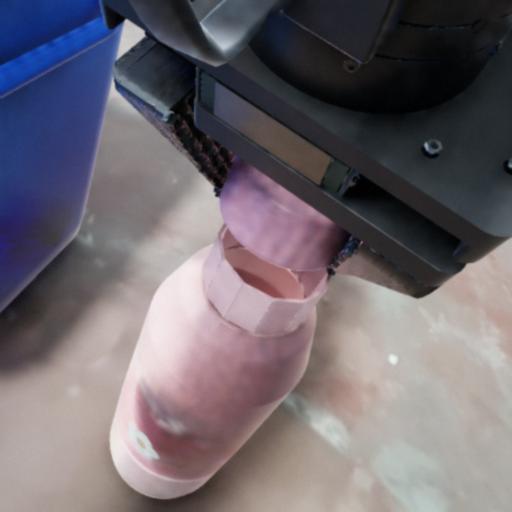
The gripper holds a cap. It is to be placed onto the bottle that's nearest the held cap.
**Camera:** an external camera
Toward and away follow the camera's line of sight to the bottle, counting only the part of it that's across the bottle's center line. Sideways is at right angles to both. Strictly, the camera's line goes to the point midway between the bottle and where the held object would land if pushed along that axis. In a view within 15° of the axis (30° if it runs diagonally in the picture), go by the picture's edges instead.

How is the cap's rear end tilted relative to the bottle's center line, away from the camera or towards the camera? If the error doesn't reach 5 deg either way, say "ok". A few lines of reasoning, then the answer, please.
Lower end at (282, 222)
10 mm back along its center line: (292, 203)
If it were straight, that would be at (291, 204)
The difference has a component of 0.5 px away from the camera
At about 1.59 px/mm, that's 0.5 / 1.59 = 0.3 mm
Its rear end leans asin(0.3 / 10) = 2° that way, so its lower end points towards the camera
Answer: ok
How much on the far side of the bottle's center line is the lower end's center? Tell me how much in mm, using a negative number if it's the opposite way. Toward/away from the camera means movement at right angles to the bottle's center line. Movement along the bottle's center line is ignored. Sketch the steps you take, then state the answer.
Lower end at (282, 222), bottle at (276, 252)
Gap along the axis ≈ 5.0 mm
Pushed straight on, it lands at (277, 230)
Its miss has a component of 19.5 px away from the camera
Scale that way ≈ 1.68 px/mm
Offset = 19.5 / 1.68 = 11.6 mm
Answer: 11.6
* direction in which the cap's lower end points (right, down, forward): [-0.35, 0.65, 0.68]
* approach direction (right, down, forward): [-0.34, 0.63, 0.70]
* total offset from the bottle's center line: 12.3 mm
